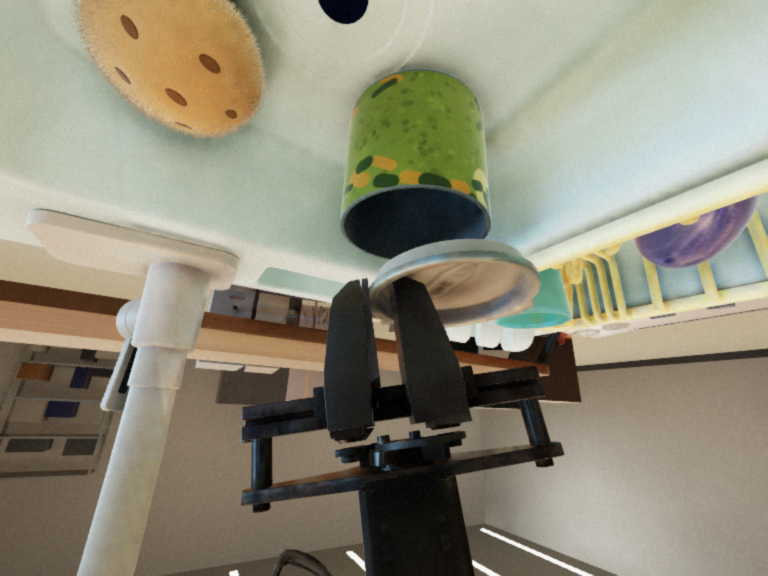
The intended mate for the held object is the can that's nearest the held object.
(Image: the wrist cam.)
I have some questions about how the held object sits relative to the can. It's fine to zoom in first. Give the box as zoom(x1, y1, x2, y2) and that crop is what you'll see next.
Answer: zoom(270, 50, 670, 450)
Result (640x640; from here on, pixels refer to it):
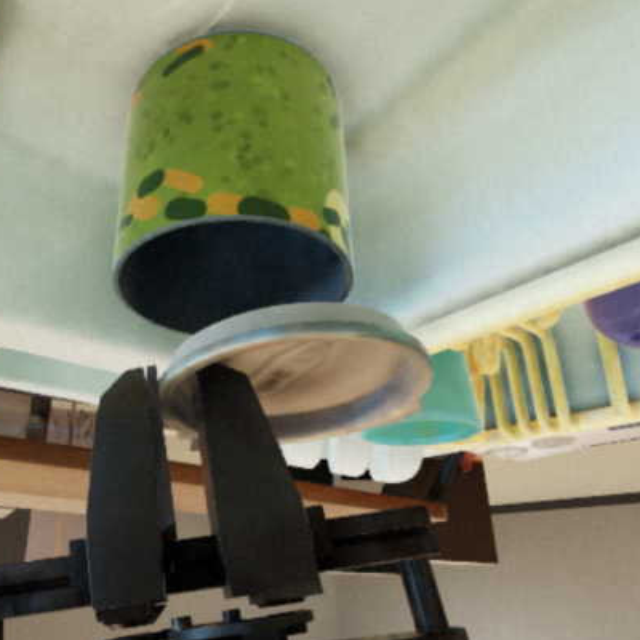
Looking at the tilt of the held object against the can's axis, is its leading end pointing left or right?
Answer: Left
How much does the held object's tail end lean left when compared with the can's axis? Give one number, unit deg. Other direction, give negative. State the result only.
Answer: -6
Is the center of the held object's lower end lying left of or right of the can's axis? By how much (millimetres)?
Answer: Right, 14.0 mm
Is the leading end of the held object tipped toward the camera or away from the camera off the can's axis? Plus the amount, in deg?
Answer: Away, 5°
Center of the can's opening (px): (230, 290)
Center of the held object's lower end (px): (286, 367)
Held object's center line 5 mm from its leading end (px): (289, 385)
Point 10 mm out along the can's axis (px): (230, 324)
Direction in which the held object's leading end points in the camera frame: [-0.05, -0.90, 0.43]
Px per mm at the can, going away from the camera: 1.9
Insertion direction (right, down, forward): [0.04, -0.94, 0.34]
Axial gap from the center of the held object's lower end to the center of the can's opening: 22.7 mm
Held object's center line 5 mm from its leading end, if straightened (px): (286, 386)
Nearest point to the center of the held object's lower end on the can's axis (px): (230, 369)
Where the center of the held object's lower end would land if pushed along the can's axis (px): (284, 287)
